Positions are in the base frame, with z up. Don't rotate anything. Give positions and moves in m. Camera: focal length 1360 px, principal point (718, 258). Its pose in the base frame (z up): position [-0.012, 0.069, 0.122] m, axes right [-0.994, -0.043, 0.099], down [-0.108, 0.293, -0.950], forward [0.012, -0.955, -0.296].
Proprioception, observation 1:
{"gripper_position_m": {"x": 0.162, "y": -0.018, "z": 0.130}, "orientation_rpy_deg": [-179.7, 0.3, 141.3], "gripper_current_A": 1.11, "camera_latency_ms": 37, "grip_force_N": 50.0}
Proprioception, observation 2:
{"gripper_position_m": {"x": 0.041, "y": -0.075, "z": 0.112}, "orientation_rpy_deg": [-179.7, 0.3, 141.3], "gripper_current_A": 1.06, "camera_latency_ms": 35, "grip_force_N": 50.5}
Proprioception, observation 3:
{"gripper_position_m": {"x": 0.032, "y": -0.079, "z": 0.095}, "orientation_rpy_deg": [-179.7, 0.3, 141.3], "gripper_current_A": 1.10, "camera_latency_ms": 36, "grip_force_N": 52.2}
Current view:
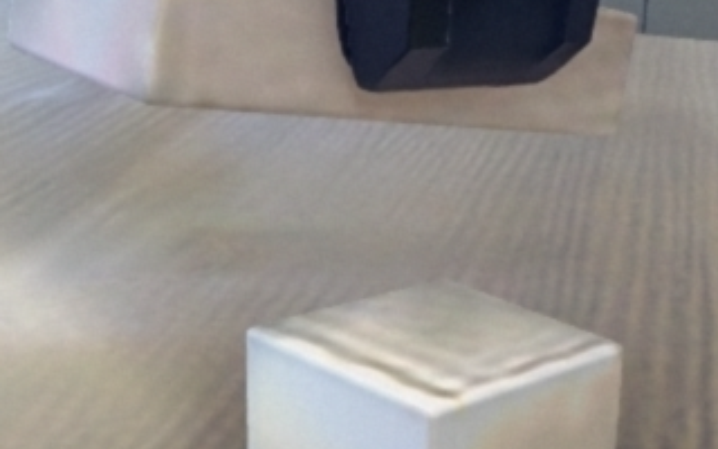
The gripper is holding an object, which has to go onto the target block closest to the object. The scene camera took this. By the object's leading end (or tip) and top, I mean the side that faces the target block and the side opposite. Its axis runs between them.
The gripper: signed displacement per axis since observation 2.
{"x": -0.009, "y": -0.004, "z": -0.017}

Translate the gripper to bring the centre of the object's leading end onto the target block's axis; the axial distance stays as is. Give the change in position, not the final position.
{"x": -0.015, "y": 0.012, "z": 0.000}

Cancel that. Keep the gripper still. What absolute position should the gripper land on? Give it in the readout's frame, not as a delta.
{"x": 0.032, "y": -0.079, "z": 0.095}
